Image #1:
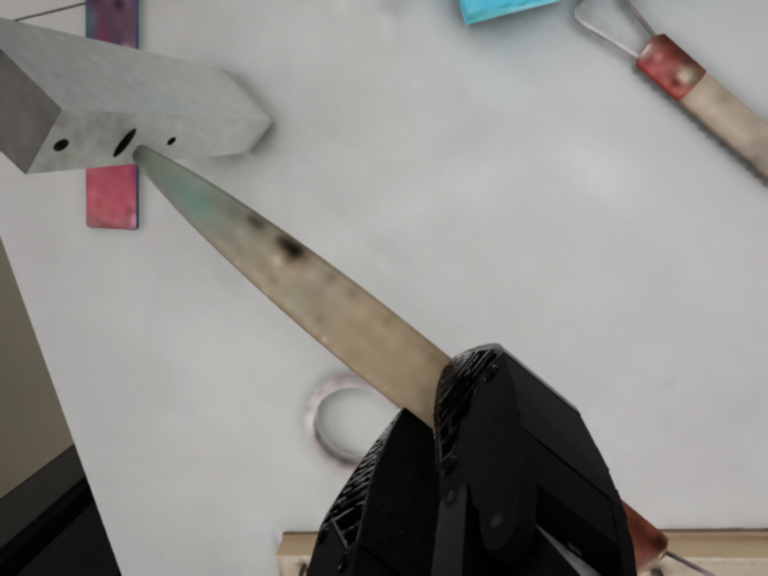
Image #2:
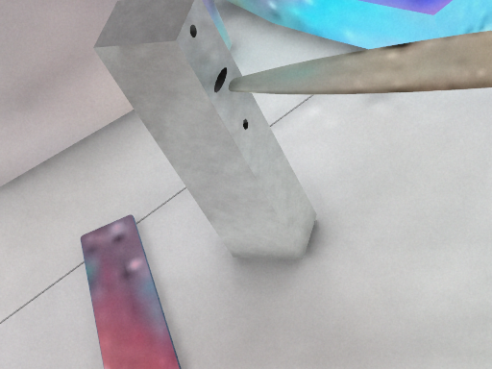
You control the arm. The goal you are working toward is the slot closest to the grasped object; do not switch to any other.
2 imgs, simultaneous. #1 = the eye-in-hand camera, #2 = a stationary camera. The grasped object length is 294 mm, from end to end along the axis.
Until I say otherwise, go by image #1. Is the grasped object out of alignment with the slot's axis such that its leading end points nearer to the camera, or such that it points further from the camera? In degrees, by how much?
Further, 1°
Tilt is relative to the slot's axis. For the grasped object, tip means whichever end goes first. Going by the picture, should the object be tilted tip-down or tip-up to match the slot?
tip-up
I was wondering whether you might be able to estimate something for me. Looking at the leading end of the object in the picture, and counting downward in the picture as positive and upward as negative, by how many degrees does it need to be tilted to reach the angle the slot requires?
-6°
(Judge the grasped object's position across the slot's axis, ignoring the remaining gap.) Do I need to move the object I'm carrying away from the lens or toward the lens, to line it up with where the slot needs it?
I need to move it toward the lens.
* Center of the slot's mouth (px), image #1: (124, 142)
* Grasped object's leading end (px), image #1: (135, 150)
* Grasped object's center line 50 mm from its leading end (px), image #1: (253, 245)
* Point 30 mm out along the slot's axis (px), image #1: (191, 208)
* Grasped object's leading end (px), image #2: (230, 85)
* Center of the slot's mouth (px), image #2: (220, 79)
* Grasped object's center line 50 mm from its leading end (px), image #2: (364, 71)
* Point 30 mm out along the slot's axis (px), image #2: (296, 75)
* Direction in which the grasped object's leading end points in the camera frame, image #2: [-0.92, 0.05, 0.38]
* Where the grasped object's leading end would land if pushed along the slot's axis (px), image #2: (222, 85)
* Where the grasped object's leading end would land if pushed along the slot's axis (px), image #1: (128, 144)
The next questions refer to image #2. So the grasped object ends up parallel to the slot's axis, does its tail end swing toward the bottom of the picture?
Yes
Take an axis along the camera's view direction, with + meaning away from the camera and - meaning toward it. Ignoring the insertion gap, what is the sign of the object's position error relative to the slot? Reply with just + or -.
+
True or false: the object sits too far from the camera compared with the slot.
True
